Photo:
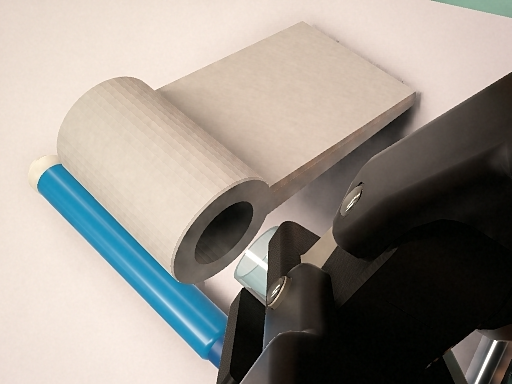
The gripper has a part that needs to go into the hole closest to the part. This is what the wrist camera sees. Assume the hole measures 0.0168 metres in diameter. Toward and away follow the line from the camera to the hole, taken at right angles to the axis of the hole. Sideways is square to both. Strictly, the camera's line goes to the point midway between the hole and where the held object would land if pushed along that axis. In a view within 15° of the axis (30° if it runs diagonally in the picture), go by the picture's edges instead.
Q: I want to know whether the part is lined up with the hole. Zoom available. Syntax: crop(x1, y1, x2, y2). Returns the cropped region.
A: crop(180, 150, 330, 300)
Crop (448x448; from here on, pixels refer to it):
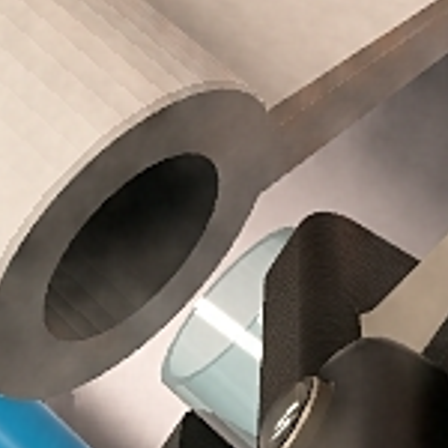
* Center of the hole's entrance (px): (133, 248)
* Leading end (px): (232, 307)
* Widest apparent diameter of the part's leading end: 205 px
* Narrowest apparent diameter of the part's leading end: 57 px
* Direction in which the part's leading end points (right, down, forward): [-0.73, -0.59, 0.34]
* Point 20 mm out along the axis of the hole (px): (333, 430)
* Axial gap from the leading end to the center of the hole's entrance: 4.2 mm
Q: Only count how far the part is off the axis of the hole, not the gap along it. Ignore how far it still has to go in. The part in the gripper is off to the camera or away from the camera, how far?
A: Away from the camera, 11.0 mm.
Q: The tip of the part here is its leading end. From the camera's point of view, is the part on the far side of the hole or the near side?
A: The far side
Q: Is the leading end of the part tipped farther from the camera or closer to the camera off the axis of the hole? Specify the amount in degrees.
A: Closer, 6 degrees
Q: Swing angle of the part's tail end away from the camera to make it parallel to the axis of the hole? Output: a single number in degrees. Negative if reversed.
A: -6
